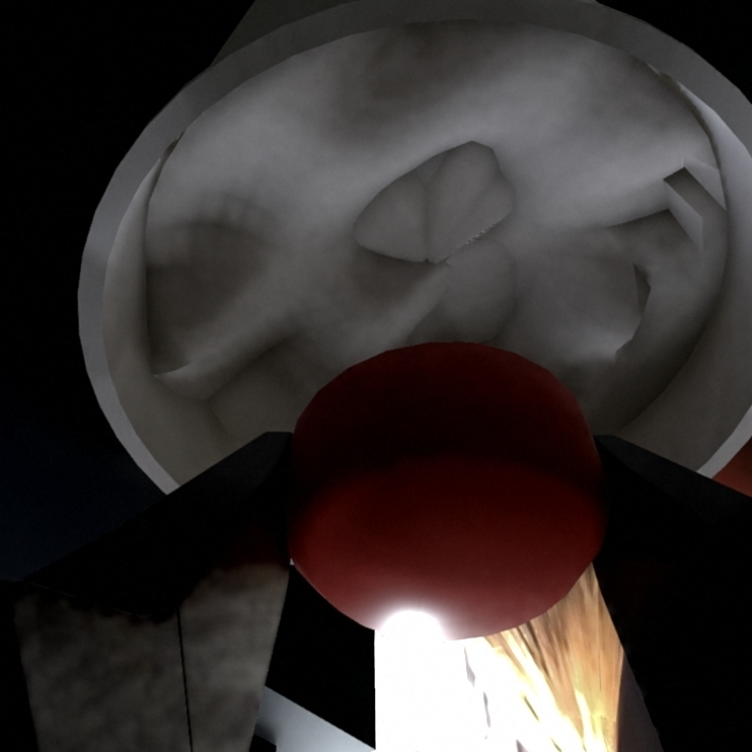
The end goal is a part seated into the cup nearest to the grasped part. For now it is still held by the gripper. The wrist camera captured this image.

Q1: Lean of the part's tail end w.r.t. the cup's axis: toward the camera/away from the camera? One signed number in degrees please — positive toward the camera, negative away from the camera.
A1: 2
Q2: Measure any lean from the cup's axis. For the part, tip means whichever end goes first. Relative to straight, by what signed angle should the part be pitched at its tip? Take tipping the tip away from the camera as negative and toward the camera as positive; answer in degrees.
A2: +2°
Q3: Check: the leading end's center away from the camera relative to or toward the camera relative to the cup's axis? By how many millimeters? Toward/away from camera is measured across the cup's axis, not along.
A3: away, 0.2 mm
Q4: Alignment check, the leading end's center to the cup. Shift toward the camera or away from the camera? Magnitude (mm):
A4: toward, 0.2 mm
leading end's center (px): (438, 464)
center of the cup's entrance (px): (438, 371)
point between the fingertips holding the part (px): (422, 468)
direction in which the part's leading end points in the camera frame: [0.00, -0.62, 0.78]
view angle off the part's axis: 44 degrees
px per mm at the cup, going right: 6.3
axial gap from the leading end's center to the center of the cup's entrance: 20.2 mm
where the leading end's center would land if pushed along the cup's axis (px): (429, 373)
